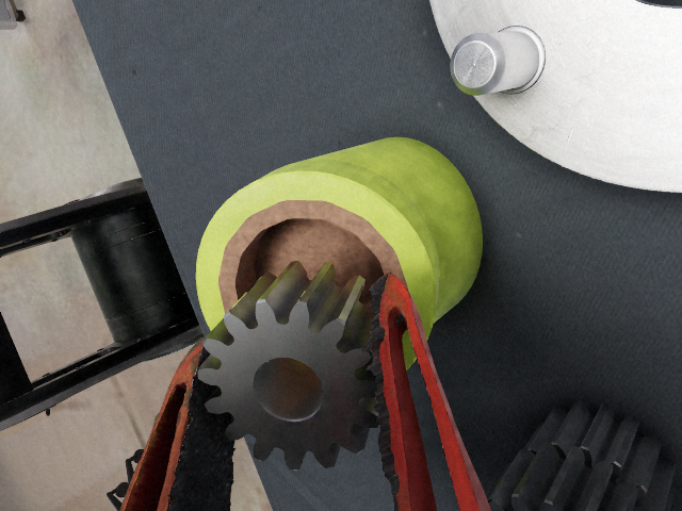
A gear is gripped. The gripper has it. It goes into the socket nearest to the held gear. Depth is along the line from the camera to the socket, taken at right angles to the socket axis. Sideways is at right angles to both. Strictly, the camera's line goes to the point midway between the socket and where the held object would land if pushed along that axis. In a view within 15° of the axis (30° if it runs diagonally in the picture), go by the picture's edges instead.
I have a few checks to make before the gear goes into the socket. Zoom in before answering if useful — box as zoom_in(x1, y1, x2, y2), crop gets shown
zoom_in(150, 140, 470, 460)
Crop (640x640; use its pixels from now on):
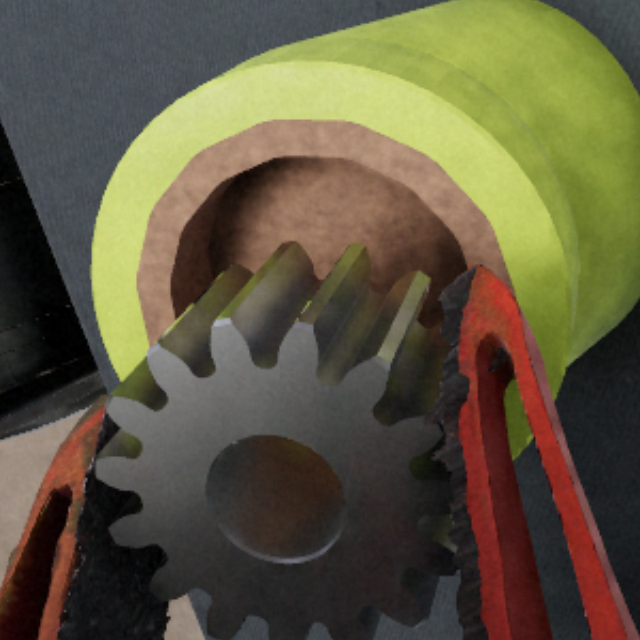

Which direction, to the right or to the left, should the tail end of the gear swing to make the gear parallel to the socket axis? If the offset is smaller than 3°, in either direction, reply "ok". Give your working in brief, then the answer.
Leading end at (332, 394)
20 mm back along its center line: (289, 474)
If it were straight, that would be at (287, 474)
The difference has a component of 1.2 px to the right
At about 8.95 px/mm, that's 1.2 / 8.95 = 0.1 mm
Its tail end leans asin(0.1 / 20) = 0° that way
So: ok

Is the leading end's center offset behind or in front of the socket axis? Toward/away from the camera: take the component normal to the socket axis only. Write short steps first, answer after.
Leading end at (332, 394), socket at (320, 309)
Gap along the axis ≈ 10.7 mm
Pushed straight in, it lands at (352, 358)
Its miss has a component of 25.3 px away from the viewer
Scale that way ≈ 6.5 px/mm
Offset = 25.3 / 6.5 = 3.9 mm
So: behind

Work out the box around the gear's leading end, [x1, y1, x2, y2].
[176, 239, 495, 535]

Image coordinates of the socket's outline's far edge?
(250, 425)

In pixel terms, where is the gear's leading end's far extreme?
(260, 509)

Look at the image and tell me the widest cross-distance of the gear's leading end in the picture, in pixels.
327 px

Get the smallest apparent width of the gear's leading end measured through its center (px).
286 px

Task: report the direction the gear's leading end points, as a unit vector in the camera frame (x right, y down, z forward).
[0.20, -0.32, 0.93]
